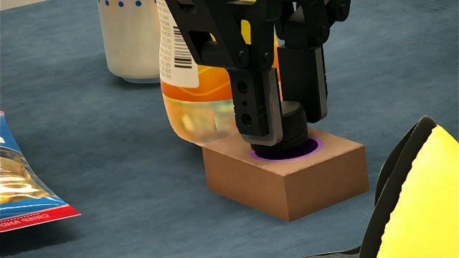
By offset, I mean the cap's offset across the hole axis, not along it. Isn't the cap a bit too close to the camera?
No

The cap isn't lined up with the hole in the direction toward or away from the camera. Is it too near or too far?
Too far

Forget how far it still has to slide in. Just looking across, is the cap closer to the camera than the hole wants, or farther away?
farther away

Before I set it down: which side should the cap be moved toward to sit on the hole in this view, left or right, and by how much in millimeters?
Right, 2.7 millimeters

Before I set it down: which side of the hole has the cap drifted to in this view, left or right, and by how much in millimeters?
Left, 2.7 millimeters

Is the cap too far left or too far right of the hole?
left

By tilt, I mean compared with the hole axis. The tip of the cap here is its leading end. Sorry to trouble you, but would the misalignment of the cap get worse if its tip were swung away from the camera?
No

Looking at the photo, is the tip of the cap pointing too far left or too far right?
It's pointing too far right.

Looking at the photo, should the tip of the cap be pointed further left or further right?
It should be pointed further left.

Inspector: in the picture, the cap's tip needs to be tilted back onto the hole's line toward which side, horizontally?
Left
